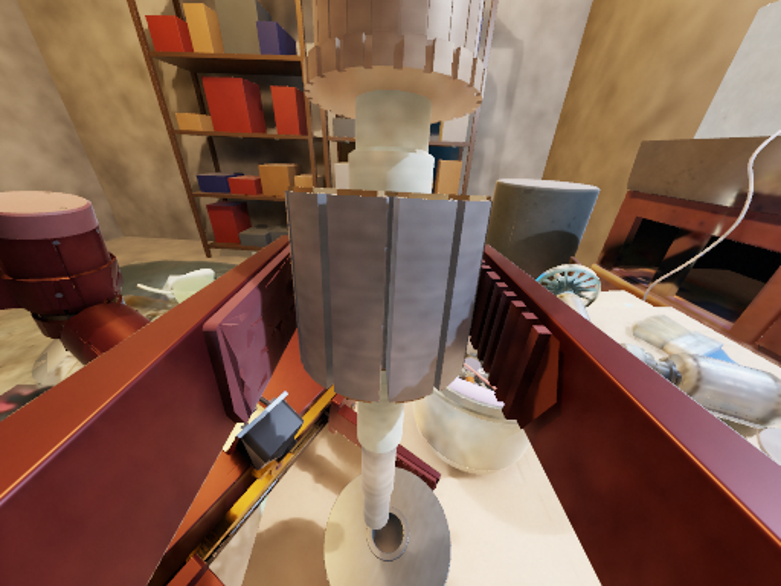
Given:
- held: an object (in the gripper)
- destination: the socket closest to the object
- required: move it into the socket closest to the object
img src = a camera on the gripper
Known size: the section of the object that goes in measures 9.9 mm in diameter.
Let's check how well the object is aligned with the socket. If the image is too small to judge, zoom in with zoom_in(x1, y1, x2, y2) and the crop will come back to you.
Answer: zoom_in(290, 426, 450, 586)
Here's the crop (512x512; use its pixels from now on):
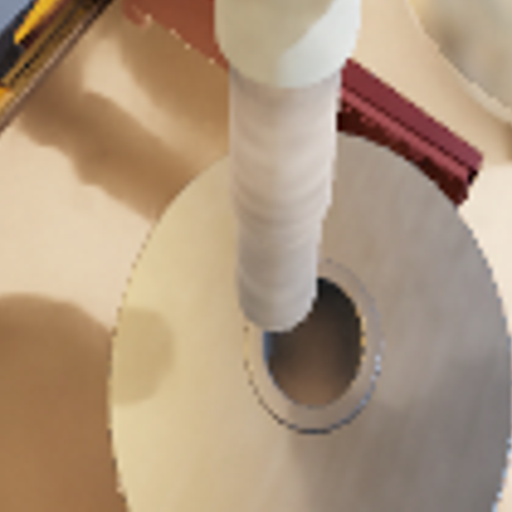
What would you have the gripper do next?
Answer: Tilt the object's rear end 7° toward the viewer, pivoting on its lower end. Move the object 0.53 cm to the right and 0.22 cm away from the viewer. Then guide it straight in.
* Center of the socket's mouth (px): [313, 338]
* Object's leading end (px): [275, 289]
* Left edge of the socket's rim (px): [263, 334]
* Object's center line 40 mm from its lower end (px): [285, 56]
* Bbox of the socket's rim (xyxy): [263, 277, 363, 405]
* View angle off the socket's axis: 19°
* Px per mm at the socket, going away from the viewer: 9.2
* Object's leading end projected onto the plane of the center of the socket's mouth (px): [274, 356]
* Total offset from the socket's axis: 0.57 cm
